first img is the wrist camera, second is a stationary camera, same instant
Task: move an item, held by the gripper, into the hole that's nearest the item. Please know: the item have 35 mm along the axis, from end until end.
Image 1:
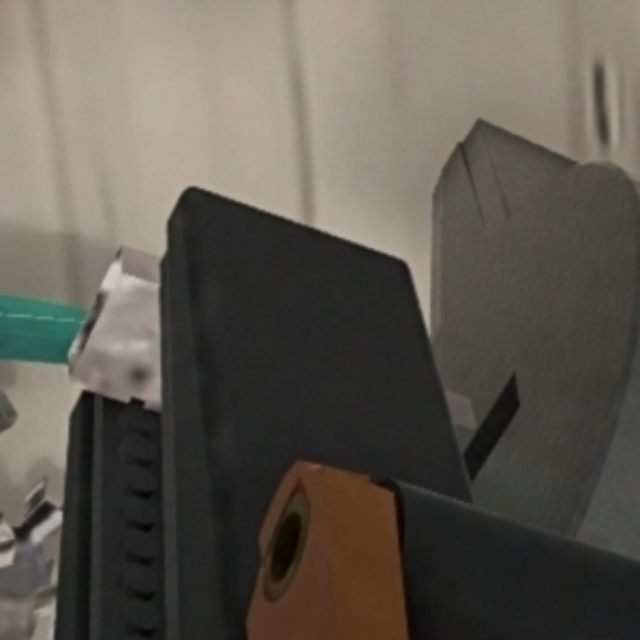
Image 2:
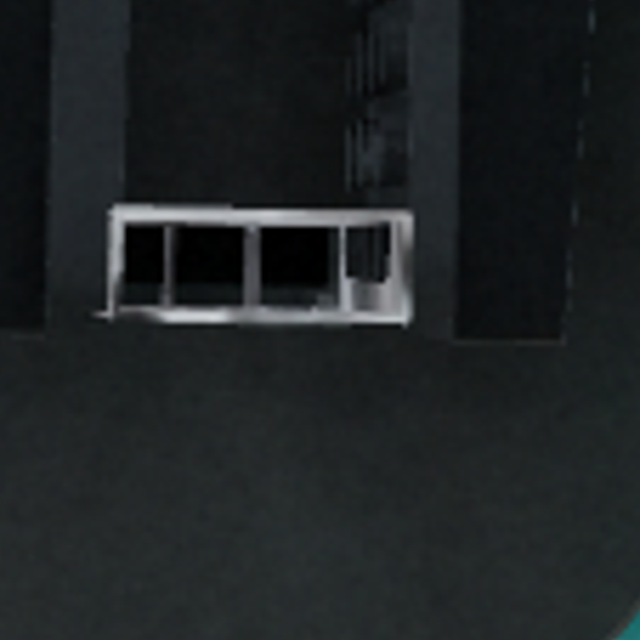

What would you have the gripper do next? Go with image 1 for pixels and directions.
Swing the item's rear end 5° up in the image and 3° away from the camera, pivoting on its leading end. Then slide it straight in.
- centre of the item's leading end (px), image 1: [462, 430]
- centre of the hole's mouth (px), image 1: [482, 444]
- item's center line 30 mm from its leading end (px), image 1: [150, 330]
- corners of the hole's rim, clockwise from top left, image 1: [515, 369], [520, 406], [449, 518], [446, 479]
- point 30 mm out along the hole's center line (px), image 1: [178, 317]
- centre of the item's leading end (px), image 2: [208, 270]
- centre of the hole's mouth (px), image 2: [218, 265]
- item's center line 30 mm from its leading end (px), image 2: [253, 269]
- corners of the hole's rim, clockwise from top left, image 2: [86, 206], [353, 211], [350, 325], [83, 320]
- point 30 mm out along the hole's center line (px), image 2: [234, 326]
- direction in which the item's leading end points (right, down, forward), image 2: [-0.14, 0.07, 0.99]
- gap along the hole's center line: 2.3 mm
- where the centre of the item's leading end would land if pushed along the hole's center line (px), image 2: [207, 266]
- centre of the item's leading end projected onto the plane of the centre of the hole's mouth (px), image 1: [485, 439]
